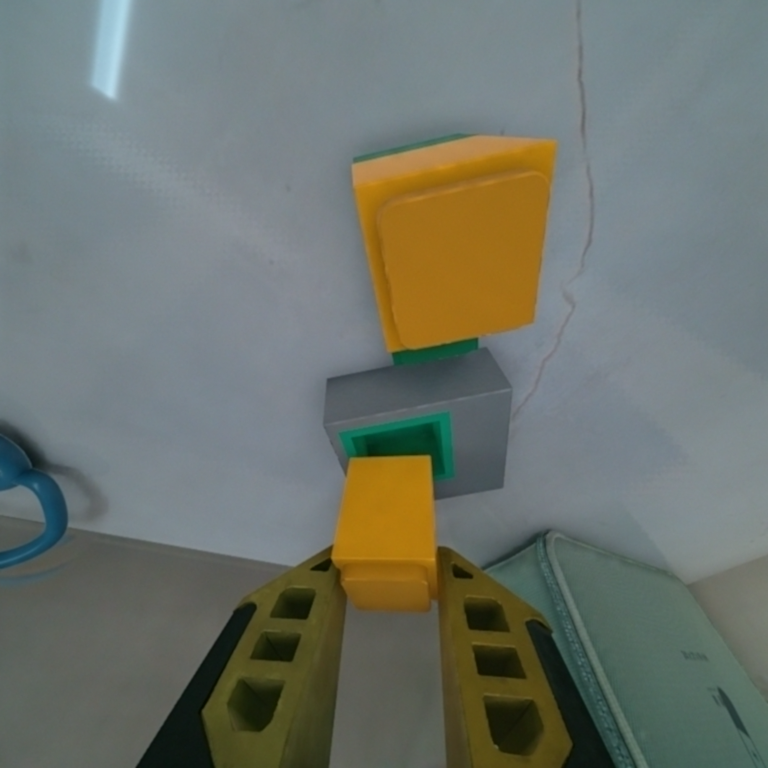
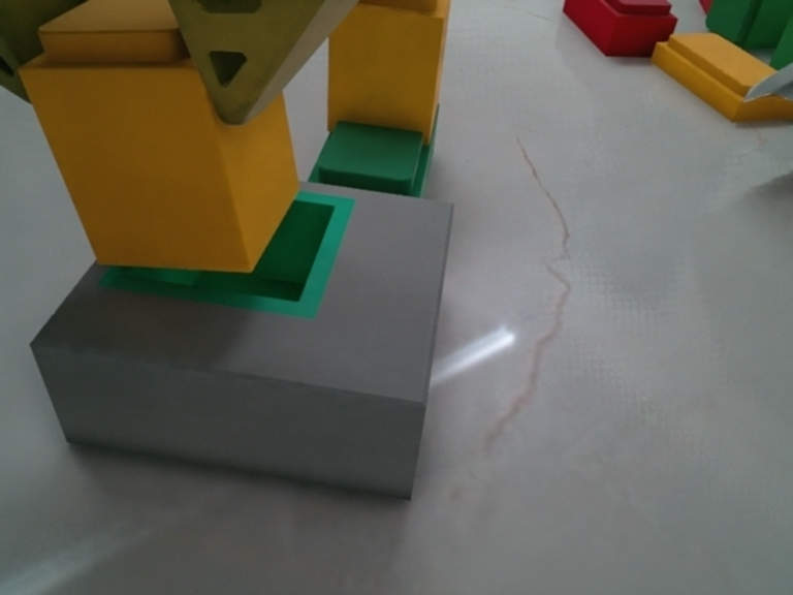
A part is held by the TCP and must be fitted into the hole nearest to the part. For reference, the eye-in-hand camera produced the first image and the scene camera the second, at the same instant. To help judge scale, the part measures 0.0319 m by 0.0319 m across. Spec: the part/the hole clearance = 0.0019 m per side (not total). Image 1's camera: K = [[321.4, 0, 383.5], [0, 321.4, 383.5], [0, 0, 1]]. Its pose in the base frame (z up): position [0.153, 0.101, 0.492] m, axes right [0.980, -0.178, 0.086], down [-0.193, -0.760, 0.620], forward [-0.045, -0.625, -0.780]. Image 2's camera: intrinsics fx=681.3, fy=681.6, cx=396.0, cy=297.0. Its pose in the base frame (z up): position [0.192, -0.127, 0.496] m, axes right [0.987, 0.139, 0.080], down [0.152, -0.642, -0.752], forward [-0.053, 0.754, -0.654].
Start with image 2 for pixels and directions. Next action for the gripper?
Swing the part's back end 8° to the right and 5° nearer to the camera, pivoting on its leading end. Roll it 2° anticlockwise, as seen from its back end. Shift the part 7 mm to the right and 4 mm further from the camera. Then slide it straight in.
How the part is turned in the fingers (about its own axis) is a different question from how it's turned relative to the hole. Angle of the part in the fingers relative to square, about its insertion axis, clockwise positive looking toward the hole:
-5°
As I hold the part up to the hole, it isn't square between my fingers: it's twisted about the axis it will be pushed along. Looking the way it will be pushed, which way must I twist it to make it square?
Clockwise
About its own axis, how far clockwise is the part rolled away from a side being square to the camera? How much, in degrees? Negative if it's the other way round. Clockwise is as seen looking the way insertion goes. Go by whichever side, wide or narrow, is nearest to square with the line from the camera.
31
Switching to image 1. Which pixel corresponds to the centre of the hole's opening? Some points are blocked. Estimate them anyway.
x=401, y=457
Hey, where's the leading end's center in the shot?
x=394, y=480
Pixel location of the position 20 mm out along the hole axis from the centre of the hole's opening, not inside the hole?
x=408, y=499
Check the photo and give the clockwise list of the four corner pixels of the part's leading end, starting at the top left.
x=349, y=457, x=430, y=455, x=433, y=501, x=363, y=502
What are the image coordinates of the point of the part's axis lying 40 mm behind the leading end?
x=388, y=585
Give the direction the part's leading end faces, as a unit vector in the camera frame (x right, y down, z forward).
[0.07, -0.62, 0.78]
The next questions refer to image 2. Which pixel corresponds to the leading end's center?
x=205, y=223
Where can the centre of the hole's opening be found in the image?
x=239, y=237
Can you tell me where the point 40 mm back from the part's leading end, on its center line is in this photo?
x=149, y=26
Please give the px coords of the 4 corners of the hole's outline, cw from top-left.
x=191, y=184, x=335, y=205, x=298, y=302, x=126, y=275
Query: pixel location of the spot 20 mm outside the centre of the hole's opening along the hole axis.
x=232, y=157
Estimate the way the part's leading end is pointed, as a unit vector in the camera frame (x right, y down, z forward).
[0.07, 0.78, 0.62]
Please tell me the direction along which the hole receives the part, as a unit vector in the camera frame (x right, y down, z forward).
[-0.08, 0.75, 0.65]
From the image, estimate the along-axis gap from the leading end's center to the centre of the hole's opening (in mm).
7 mm
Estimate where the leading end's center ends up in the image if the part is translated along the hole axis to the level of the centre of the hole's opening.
x=208, y=250
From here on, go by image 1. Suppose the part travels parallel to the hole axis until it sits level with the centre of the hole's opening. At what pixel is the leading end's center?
x=392, y=467
